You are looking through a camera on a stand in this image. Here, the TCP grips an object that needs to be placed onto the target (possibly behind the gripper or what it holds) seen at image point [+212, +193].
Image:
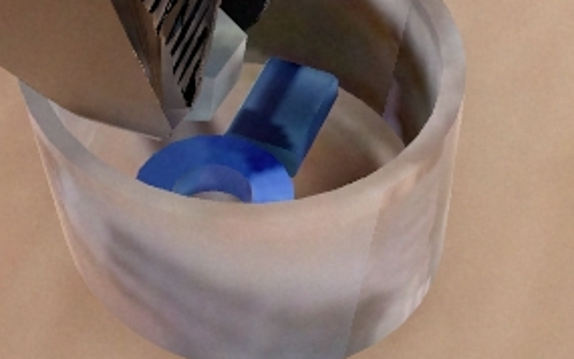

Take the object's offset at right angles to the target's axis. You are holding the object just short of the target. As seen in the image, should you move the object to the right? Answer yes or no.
Yes

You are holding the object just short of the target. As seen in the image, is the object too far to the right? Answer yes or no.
No

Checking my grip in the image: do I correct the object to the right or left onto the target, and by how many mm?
Right, 4.1 mm

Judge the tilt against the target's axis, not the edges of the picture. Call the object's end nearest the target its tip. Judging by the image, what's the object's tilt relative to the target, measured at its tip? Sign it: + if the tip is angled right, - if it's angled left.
-6.3°

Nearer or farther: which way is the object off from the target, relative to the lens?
Nearer

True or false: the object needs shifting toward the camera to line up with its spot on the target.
False

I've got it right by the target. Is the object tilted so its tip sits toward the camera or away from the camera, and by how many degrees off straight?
Tip toward the camera, 2.4°
